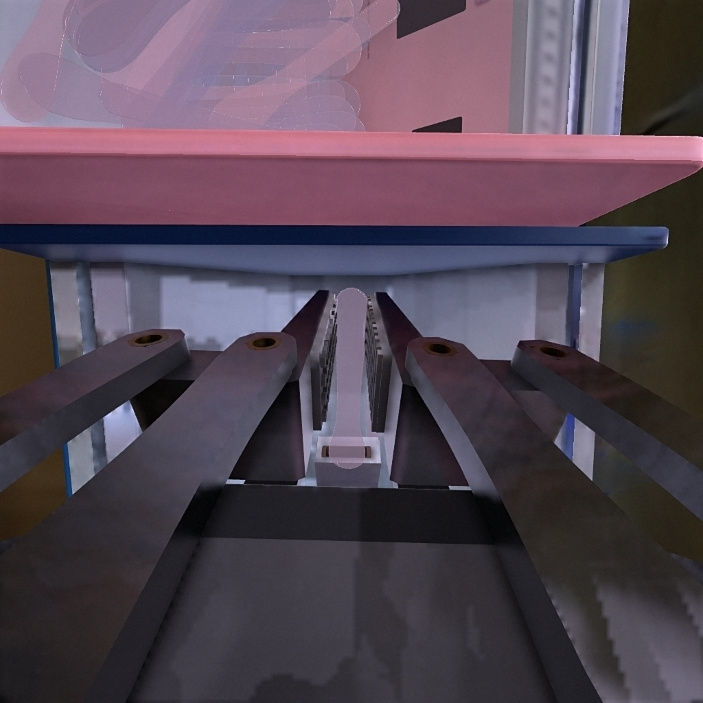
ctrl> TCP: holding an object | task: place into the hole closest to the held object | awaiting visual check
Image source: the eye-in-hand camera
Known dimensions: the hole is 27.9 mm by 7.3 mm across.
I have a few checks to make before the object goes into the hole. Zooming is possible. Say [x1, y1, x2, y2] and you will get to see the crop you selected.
[240, 380, 420, 560]
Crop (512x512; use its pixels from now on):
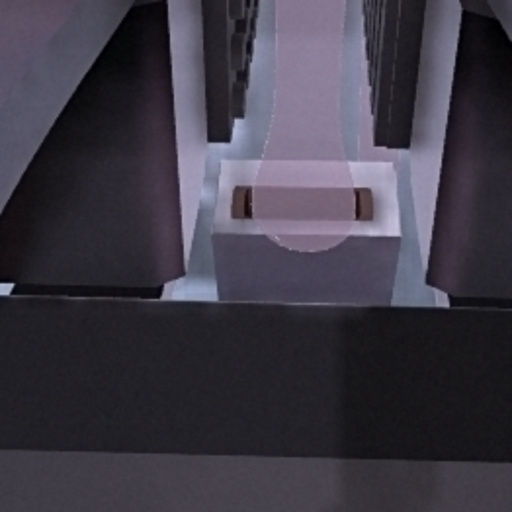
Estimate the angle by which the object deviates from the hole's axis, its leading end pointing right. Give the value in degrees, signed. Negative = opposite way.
-0.4
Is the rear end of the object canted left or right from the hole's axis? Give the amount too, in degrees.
0.4° right
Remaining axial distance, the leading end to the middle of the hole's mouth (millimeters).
1.4 mm
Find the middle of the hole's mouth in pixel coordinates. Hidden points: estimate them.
[302, 203]
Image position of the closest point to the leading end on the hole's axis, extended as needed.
[302, 199]
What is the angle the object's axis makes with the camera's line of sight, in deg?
30.1
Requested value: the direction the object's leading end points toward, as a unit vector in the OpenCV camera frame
[-0.03, 0.81, 0.59]
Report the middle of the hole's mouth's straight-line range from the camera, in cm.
19.4 cm
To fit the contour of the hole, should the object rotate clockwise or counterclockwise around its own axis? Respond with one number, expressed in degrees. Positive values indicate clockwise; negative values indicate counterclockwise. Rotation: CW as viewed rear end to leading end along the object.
-6.0
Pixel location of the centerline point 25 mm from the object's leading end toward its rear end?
[304, 182]
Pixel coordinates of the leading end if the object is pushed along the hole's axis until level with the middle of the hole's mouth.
[301, 252]
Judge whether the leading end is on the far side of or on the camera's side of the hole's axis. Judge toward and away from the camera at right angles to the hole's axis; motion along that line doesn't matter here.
Camera's side
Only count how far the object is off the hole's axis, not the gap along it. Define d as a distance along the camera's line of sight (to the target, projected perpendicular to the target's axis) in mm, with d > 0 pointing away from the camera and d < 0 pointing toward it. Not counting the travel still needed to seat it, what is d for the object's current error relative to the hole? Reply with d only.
-12.4
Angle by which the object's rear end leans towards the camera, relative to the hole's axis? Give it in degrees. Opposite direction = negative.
-0.4
